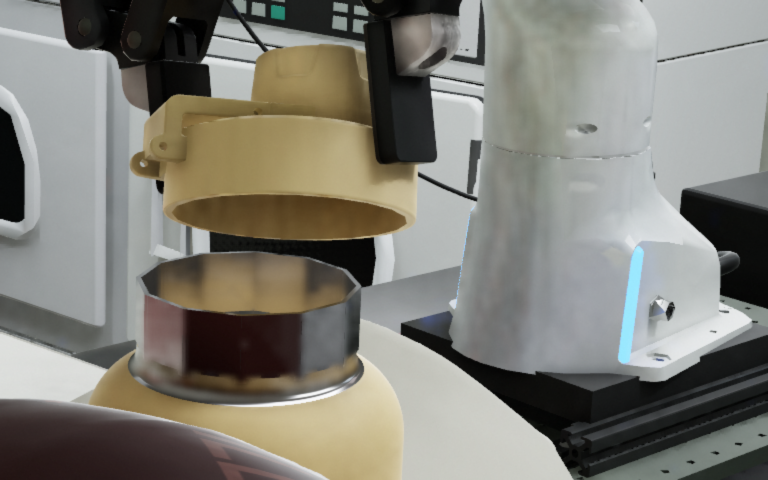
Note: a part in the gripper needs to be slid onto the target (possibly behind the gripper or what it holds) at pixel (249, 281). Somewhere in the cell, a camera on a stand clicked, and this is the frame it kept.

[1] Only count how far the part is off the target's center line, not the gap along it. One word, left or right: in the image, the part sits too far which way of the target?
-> right
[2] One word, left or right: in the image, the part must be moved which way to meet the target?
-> left
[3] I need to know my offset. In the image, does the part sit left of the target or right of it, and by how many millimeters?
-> Right of it, 10.6 mm
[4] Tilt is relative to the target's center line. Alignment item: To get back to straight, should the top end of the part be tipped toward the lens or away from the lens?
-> The top end should be tipped 26° toward the lens.
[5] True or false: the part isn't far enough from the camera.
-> True
